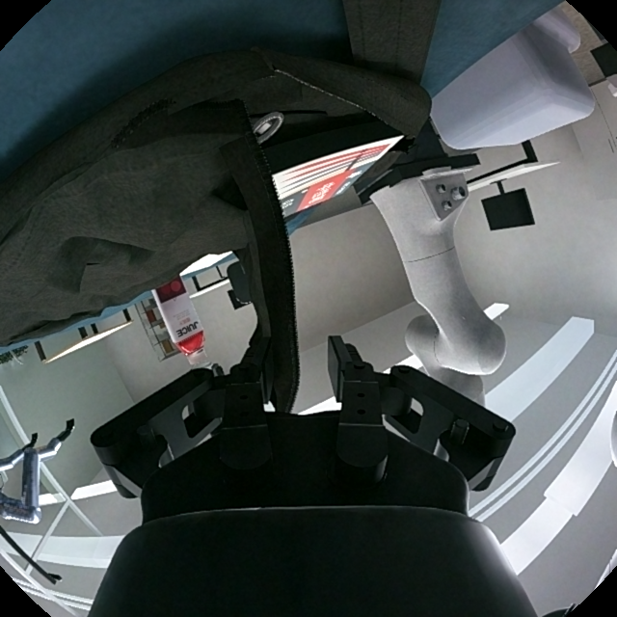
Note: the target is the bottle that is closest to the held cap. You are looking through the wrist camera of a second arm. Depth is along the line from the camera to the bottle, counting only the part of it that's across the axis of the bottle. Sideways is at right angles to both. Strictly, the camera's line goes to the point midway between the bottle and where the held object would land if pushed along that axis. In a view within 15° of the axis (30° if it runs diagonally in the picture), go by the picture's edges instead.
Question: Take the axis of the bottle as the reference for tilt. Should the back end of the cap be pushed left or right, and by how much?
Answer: Right, 6°
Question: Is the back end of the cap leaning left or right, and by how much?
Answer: Left, 6°
